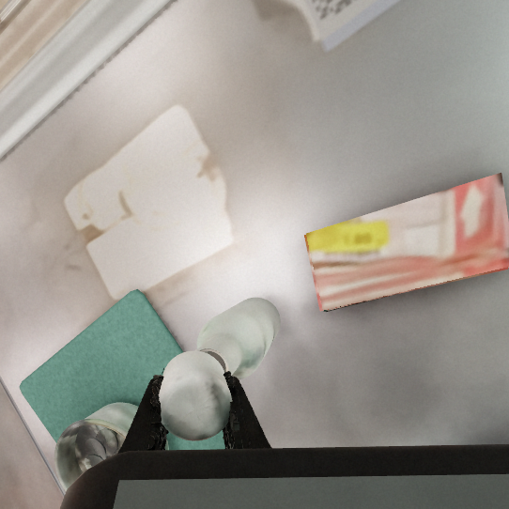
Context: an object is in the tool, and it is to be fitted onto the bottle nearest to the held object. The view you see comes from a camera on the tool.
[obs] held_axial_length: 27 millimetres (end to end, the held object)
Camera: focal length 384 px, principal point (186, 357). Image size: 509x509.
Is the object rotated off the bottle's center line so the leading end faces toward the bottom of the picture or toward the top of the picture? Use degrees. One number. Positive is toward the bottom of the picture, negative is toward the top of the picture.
0
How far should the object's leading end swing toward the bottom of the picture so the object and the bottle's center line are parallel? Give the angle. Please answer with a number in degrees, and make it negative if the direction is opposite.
0
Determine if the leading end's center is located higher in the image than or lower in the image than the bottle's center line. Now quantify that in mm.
higher, 0.4 mm
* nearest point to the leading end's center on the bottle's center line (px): (194, 382)
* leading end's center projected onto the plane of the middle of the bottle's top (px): (208, 367)
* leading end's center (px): (194, 381)
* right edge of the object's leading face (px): (225, 381)
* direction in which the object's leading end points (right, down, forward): [0.01, -0.26, 0.97]
